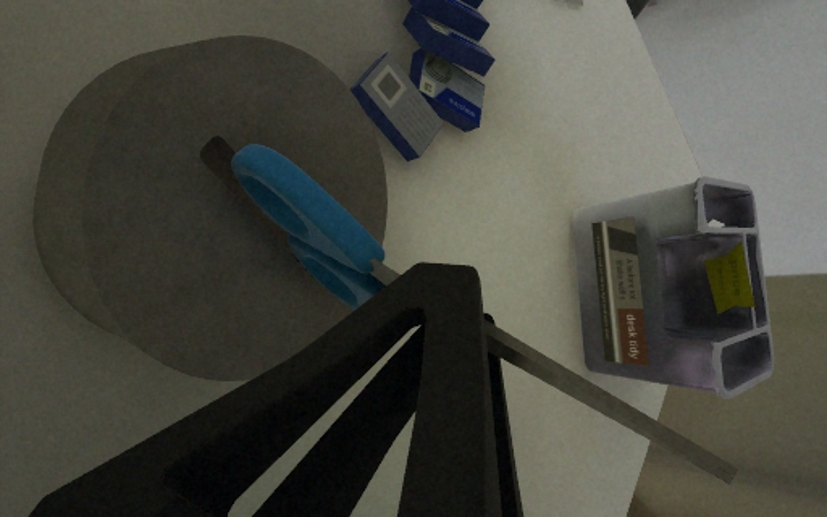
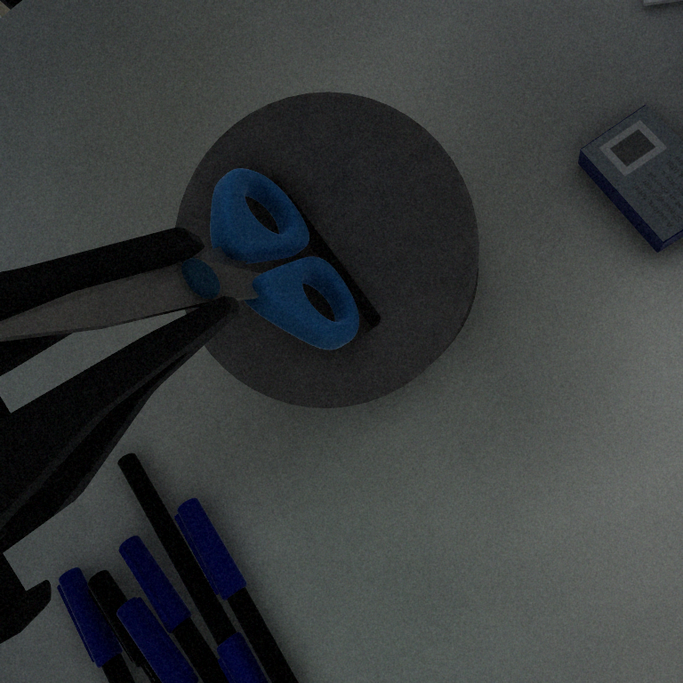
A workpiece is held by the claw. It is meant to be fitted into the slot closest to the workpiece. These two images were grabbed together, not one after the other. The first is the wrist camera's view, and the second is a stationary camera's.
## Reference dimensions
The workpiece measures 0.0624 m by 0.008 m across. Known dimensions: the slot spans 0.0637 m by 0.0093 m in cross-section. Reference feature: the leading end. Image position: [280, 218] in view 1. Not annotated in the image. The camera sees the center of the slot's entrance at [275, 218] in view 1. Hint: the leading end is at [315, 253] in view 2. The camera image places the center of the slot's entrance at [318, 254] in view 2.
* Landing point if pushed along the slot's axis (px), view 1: [274, 217]
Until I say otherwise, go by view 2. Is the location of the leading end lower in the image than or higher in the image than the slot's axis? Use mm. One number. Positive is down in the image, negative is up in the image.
0
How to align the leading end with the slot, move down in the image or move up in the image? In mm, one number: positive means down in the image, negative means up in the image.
0
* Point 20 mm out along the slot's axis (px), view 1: [315, 225]
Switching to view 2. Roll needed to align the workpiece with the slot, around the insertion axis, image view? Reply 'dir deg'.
ccw 4
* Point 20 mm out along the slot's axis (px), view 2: [303, 251]
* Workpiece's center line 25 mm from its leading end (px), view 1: [322, 242]
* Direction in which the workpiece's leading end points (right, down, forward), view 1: [-0.67, -0.33, 0.67]
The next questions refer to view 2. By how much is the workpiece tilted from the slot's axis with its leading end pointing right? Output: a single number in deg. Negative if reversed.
8
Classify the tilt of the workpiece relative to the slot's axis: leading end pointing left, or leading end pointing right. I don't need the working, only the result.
Right
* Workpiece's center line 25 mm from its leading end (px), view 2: [285, 260]
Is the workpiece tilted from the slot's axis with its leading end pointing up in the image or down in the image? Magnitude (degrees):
Up, 8°
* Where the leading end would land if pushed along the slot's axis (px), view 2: [317, 253]
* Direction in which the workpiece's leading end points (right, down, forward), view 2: [0.32, -0.23, 0.92]
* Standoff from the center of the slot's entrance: 3 mm
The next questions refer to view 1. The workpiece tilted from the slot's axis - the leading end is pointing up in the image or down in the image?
Up
